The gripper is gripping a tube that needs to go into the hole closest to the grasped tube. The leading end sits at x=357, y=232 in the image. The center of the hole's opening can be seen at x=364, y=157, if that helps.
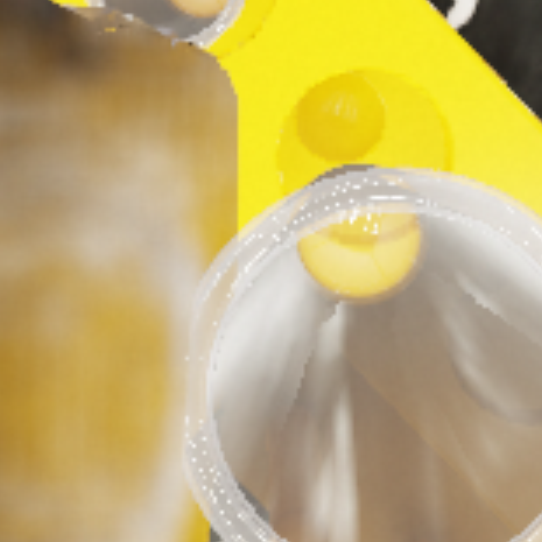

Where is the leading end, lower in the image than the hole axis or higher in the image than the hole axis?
lower
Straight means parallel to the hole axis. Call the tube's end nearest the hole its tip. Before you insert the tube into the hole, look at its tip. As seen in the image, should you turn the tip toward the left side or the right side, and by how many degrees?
The left side, 2 degrees
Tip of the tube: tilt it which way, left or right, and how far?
2° to the left
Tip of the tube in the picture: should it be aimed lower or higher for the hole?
higher
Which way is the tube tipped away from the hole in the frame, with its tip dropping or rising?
dropping
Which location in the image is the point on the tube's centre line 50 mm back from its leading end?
x=363, y=254
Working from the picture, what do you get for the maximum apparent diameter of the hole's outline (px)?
176 px
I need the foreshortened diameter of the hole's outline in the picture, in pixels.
172 px
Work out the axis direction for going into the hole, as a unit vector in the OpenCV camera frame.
[0.01, -0.13, 0.99]
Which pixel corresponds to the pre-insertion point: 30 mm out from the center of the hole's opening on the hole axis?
x=378, y=179
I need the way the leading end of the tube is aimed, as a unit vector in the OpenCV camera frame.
[0.05, -0.05, 1.00]
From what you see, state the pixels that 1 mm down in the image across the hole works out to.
7.9
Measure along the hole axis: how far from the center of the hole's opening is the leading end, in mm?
Unclear when looking along the axis: about 24 to 50 mm. A look from the side would help.
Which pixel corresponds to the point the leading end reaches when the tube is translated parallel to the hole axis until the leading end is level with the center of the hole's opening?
x=344, y=199
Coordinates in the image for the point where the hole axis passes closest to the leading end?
x=381, y=184
